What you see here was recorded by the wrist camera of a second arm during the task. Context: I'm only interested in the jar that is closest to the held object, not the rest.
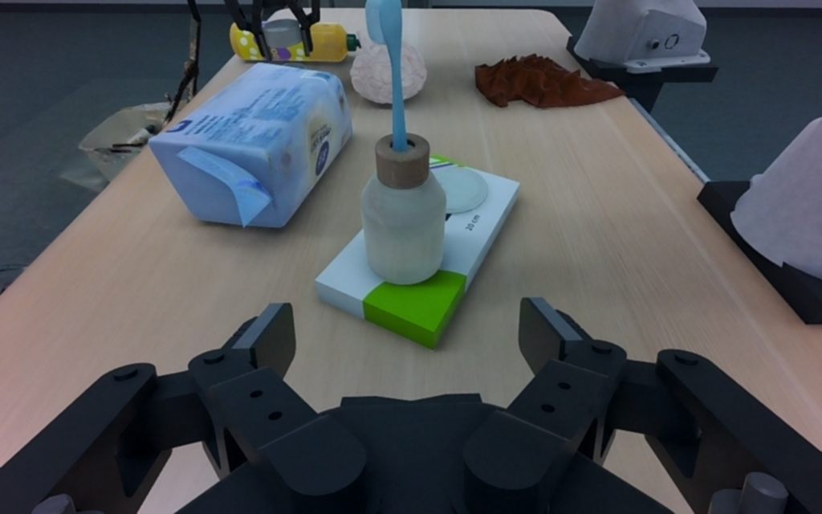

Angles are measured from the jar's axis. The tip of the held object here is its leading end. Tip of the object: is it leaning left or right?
Right.
